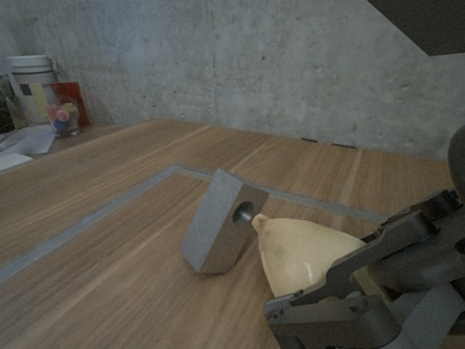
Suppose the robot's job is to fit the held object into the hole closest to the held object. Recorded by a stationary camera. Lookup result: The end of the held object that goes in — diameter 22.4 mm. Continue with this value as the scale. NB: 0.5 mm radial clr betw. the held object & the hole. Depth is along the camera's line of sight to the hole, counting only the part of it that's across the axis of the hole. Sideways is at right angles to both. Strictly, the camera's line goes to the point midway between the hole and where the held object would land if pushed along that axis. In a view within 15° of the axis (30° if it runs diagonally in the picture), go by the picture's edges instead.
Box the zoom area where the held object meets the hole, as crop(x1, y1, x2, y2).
crop(200, 170, 340, 310)
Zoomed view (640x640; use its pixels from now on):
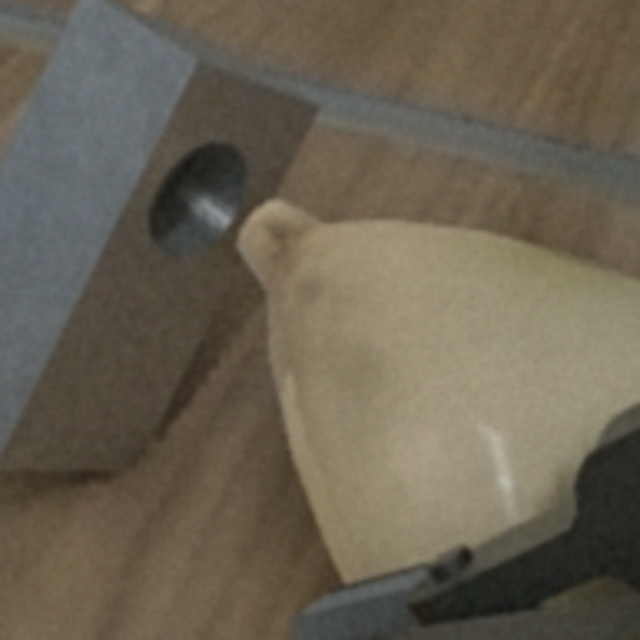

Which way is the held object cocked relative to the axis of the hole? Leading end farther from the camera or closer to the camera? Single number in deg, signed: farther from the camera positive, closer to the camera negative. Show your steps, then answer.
If it were straight, the held object would be seen about 55° from end-on
It's seen about 60° from end-on
Its rear end leans 60 - 55 = 5° farther from the camera, so its leading end points closer to the camera
=> -5

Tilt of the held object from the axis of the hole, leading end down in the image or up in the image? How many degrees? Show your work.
Leading end at [259, 224]
50 mm back along its center line: [476, 421]
If it were straight, that would be at [484, 390]
The difference has a component of 29.7 px down in the image
At about 6.75 px/mm, that's 29.7 / 6.75 = 4.4 mm
Its rear end leans asin(4.4 / 50) = 5° that way, so its leading end points up in the image
=> up, 5 deg

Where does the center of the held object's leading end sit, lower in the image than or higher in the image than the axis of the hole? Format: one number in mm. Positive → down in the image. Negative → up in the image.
-3.0

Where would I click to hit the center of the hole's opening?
[199, 199]

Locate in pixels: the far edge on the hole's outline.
[230, 222]

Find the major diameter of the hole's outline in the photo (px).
128 px

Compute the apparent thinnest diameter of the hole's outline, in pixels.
79 px

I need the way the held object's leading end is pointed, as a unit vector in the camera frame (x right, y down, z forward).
[-0.59, -0.48, 0.64]

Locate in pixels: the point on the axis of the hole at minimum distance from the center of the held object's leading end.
[243, 232]

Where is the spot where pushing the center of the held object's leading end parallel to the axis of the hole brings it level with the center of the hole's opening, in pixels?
[215, 191]

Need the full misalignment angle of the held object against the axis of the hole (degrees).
8 deg
